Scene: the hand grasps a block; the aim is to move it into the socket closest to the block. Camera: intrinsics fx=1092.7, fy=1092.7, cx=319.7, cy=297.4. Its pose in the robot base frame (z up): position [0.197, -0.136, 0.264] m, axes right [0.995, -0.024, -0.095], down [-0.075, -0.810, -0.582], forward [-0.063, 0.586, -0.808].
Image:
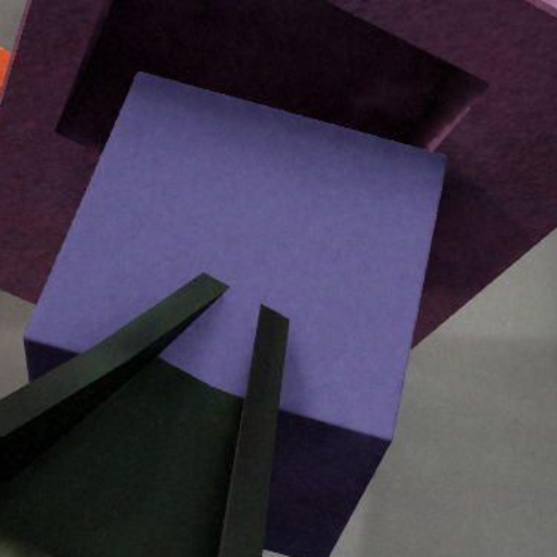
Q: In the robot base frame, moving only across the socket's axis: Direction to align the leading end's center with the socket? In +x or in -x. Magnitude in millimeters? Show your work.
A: Move right ≈ -9.4 mm, along [0.91, -0.23, -0.35]
Move away from the camera ≈ -24.6 mm, along [-0.34, 0.09, -0.94]
x: -9.4 × 0.91 + -24.6 × -0.34 = -0.2 mm
Answer: 0.2 mm -x
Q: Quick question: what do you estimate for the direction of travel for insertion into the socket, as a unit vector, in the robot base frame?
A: [0.25, 0.97, 0.00]
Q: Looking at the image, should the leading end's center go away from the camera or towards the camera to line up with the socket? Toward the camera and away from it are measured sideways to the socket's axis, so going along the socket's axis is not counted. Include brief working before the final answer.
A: Leading end at (272, 207), socket at (254, 111)
Gap along the axis ≈ 1.1 mm
Pushed straight in, it lands at (273, 203)
Its miss has a component of 80.4 px away from the camera
Scale that way ≈ 3.27 px/mm
Offset = 80.4 / 3.27 = 24.6 mm
Answer: Towards
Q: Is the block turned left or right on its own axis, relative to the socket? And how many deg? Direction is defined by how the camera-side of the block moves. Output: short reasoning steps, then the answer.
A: Across its leading end, its midline runs from (131, 166) to (412, 248)
Matched to the socket, that would run from (137, 144) to (399, 267)
So it's rolled about 14° left
Answer: 14 degrees left
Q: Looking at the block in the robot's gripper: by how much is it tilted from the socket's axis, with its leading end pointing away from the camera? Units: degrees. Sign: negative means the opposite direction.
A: 0
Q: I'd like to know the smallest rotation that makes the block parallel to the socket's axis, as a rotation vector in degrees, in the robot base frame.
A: [0, 0, -1]
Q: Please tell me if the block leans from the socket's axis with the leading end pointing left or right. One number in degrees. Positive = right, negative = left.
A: 0
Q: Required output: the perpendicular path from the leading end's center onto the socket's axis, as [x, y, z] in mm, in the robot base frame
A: [-0.2, 0.0, 26.3]
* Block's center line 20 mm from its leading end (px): (247, 285)
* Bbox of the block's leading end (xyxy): [126, 63, 452, 322]
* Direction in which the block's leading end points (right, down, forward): [0.22, -0.80, 0.56]
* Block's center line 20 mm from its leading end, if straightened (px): (246, 285)
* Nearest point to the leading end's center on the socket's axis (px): (252, 115)
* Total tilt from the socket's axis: 1 degree
